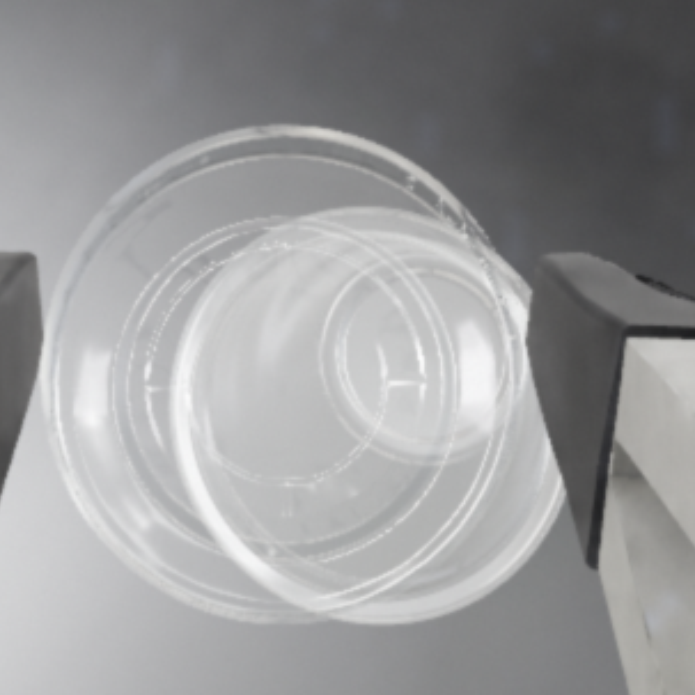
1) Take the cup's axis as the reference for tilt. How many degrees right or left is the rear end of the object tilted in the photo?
14° right.

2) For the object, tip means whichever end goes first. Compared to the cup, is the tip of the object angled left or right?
Left.

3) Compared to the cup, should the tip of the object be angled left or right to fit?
Right.

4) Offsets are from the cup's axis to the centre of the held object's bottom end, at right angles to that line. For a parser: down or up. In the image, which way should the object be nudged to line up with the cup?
down

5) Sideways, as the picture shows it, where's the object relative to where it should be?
Too far left
